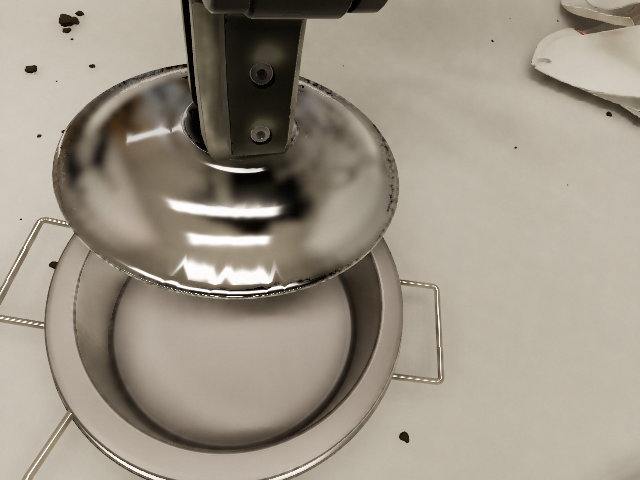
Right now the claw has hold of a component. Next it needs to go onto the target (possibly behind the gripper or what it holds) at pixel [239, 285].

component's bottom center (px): (240, 154)
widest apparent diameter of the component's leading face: 346 px
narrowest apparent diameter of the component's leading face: 235 px
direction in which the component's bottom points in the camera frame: [-0.17, 0.60, 0.78]
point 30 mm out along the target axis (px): (240, 233)
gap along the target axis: 1.5 cm
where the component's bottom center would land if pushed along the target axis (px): (239, 184)

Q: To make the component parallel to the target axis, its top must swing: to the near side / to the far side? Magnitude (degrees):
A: near side, 8 degrees

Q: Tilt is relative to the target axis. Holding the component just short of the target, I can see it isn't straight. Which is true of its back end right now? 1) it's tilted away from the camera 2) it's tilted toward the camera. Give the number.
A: 1

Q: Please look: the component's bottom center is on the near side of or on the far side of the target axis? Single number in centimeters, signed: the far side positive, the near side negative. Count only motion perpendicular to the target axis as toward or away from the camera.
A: 3.5

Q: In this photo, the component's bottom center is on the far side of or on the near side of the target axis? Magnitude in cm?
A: far side, 3.5 cm
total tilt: 8 degrees
